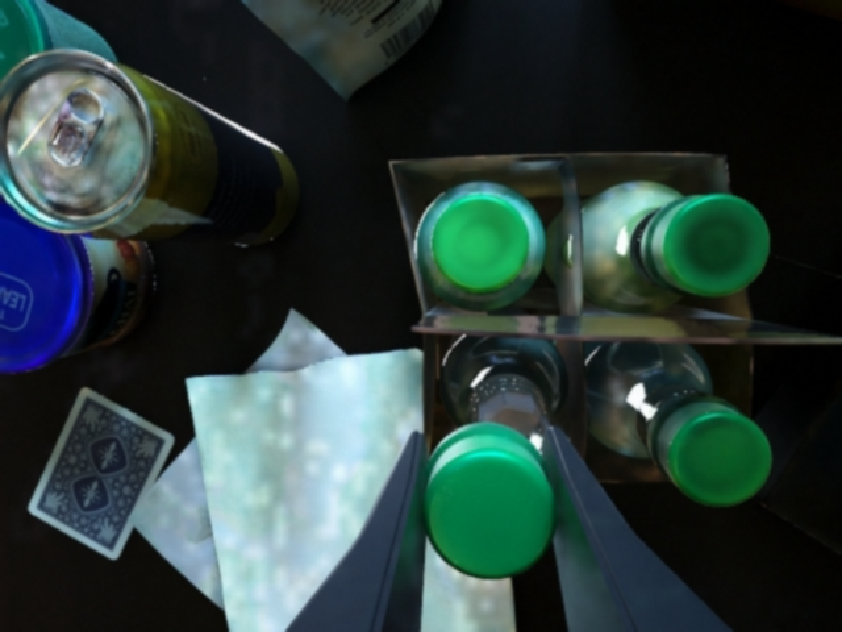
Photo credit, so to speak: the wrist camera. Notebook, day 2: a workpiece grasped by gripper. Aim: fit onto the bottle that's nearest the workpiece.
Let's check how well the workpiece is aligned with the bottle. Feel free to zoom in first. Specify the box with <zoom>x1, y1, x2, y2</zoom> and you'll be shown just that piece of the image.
<zoom>380, 350, 630, 600</zoom>
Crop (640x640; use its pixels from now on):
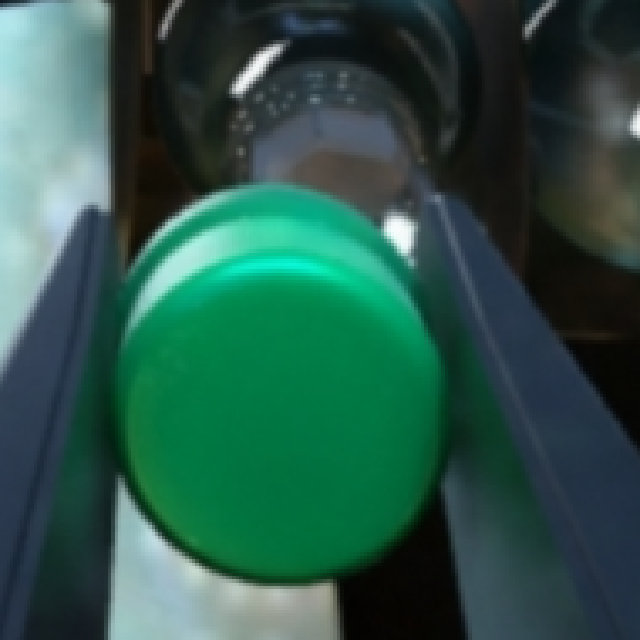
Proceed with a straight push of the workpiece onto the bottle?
Not yet. Tilt the workpiece's rear end 2.1 degrees away from the camera, pivoting on its leading end. Move the workpiece 7 mm right and 1 mm away from the camera. Then slide it straight on.
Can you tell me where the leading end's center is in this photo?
[270, 332]
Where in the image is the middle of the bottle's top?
[340, 235]
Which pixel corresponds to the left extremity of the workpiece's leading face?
[119, 344]
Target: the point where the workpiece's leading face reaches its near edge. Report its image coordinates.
[255, 183]
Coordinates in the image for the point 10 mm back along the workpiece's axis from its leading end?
[275, 376]
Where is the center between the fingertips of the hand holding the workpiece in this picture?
[251, 224]
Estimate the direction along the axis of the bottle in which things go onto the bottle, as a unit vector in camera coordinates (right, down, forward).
[0.10, -0.10, 0.99]
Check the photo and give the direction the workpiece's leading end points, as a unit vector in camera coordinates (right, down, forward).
[0.08, -0.07, 0.99]
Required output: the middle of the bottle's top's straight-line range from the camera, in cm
16.0 cm
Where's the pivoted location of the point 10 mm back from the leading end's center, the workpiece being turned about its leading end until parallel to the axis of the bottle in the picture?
[271, 381]
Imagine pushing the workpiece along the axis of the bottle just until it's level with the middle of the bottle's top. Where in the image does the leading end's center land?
[268, 227]
